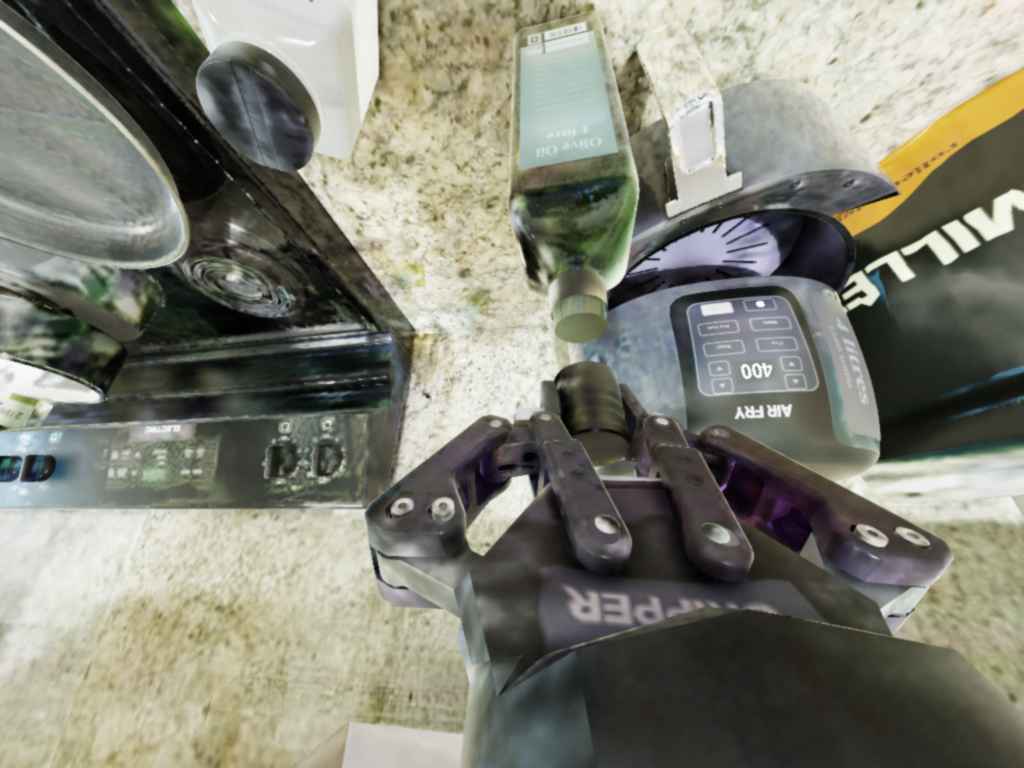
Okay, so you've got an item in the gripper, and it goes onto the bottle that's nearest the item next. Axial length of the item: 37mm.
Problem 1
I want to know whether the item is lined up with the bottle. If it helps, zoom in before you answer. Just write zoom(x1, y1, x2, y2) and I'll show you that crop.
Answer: zoom(470, 250, 690, 470)
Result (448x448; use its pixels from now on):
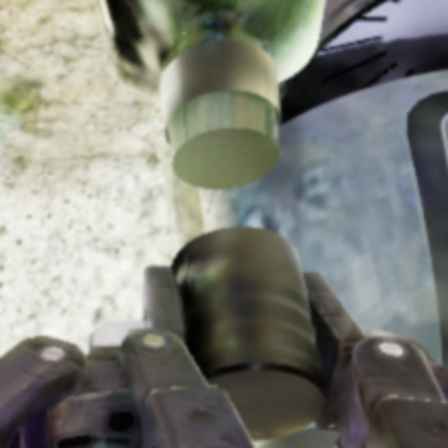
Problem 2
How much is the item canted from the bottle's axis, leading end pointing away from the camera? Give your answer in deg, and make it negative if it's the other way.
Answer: 15
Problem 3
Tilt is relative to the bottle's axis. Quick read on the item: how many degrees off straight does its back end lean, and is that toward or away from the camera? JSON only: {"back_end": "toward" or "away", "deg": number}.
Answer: {"back_end": "toward", "deg": 15}
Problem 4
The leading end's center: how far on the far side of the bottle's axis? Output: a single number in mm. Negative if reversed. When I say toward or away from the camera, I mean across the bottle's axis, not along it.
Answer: 0.7
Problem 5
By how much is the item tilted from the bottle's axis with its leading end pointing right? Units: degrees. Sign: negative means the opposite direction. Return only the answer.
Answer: -2
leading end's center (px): [233, 271]
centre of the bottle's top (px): [224, 160]
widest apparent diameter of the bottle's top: 109 px
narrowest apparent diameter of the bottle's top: 61 px
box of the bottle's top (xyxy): [171, 127, 279, 189]
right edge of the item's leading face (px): [300, 264]
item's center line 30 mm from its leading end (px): [247, 377]
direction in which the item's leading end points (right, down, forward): [0.05, -0.75, 0.66]
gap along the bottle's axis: 31.8 mm
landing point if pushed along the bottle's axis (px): [224, 162]
